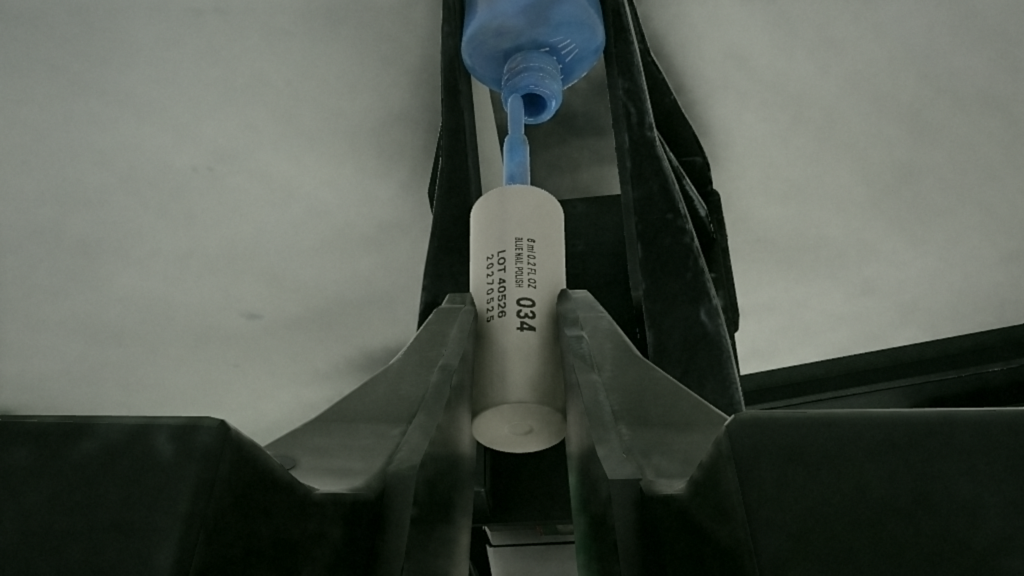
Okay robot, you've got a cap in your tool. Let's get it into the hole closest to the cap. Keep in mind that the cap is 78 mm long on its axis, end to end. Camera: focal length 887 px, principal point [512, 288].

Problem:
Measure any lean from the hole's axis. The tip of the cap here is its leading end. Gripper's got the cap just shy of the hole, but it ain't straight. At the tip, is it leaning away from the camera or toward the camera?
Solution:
Away

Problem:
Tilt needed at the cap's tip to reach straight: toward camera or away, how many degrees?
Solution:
Toward, 2°

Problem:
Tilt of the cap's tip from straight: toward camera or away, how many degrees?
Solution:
Away, 2°

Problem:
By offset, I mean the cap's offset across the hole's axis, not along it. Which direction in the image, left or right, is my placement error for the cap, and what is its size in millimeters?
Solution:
Left, 3.3 mm

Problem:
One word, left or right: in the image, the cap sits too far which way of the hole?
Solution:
left

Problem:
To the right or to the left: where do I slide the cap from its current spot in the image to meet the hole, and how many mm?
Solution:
To the right, 3.3 mm

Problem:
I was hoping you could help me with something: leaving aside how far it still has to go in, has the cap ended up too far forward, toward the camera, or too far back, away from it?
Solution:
forward
